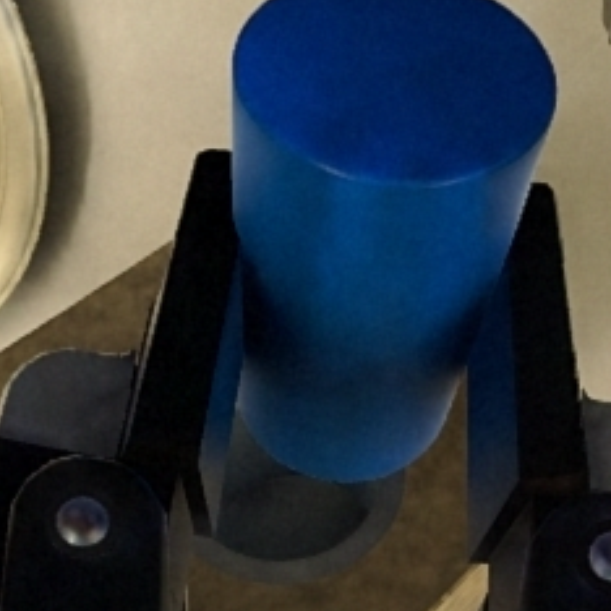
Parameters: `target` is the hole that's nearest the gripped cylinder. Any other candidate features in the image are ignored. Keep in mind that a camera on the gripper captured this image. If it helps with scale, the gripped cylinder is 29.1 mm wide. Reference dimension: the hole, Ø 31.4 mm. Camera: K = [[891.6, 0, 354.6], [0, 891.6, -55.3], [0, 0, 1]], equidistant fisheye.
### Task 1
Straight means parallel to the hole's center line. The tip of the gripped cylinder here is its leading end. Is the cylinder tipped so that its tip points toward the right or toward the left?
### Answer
Its tip points toward the left.
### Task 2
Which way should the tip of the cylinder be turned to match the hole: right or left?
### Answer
Right
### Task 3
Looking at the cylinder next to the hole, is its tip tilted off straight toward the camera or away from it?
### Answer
Its tip is tilted off away from the camera.
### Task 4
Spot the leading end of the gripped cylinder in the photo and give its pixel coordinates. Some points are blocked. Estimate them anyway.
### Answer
[343, 388]
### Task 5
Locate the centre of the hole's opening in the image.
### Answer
[280, 471]
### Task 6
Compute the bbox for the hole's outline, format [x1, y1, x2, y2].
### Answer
[181, 389, 380, 561]
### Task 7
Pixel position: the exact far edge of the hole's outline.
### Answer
[271, 389]
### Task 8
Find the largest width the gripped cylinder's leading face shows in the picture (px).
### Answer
212
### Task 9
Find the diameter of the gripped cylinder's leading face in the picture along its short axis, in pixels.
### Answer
179
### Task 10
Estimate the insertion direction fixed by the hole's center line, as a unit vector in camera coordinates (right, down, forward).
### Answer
[0.02, 0.85, 0.52]
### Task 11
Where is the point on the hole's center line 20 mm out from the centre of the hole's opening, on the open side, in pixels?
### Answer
[268, 413]
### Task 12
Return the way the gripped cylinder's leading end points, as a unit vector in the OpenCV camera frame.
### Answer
[-0.08, 0.83, 0.54]
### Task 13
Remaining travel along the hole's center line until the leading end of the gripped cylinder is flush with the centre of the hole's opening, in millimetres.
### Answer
24.5 mm
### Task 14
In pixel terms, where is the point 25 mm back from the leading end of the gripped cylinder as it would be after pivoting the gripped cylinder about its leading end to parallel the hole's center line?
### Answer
[336, 281]
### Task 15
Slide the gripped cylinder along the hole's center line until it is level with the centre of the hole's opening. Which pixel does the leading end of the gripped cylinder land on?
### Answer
[347, 463]
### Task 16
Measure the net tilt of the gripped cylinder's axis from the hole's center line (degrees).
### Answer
6
